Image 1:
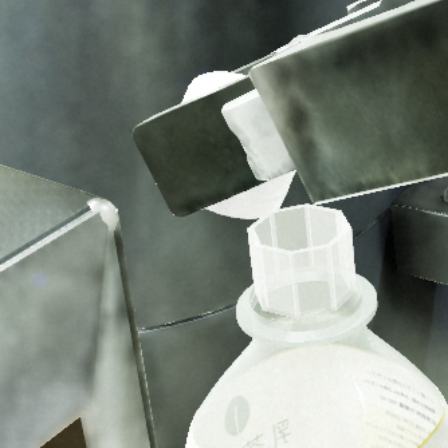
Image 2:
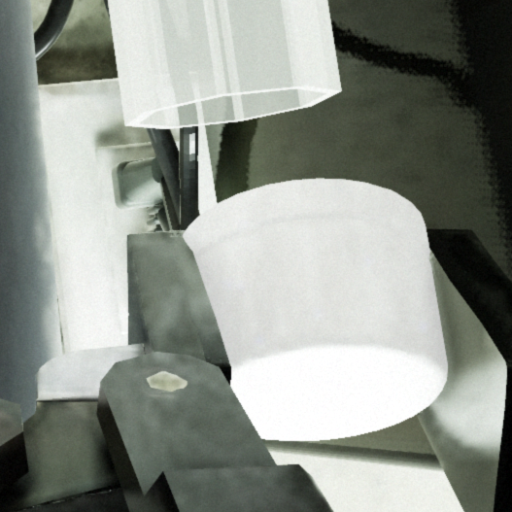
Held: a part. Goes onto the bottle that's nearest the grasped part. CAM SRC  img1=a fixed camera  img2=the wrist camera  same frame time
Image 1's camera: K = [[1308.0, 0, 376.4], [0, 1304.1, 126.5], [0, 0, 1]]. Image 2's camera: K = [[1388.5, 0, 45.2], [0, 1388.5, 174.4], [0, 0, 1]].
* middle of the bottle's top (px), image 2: (231,109)
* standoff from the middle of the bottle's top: 1.5 cm
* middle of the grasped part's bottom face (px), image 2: (300,243)
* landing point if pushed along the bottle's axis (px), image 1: (228,238)
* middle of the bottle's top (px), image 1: (299,228)
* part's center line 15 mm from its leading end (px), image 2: (315,357)
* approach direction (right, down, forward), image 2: [-0.13, -0.99, 0.10]
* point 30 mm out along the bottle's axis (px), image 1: (286,107)
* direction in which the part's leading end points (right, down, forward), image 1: [-0.40, 0.81, 0.42]
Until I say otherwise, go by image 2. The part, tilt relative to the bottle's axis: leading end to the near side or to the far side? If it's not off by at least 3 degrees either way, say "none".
far side
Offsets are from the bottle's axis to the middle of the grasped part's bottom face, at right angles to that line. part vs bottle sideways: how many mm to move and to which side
5 mm, left
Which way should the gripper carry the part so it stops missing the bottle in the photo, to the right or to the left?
It should carry it to the left.
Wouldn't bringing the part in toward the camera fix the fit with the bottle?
Yes
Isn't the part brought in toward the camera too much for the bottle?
No
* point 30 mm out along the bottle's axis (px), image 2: (272,381)
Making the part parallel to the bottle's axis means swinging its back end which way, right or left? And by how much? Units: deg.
right, 1.4 degrees
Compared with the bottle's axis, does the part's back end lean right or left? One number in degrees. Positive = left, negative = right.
1.4
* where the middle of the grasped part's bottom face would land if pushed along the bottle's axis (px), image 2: (281,118)
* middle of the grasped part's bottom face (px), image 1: (220,178)
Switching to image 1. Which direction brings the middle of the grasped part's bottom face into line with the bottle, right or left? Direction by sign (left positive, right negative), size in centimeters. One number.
-1.6
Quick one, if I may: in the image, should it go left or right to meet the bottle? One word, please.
right
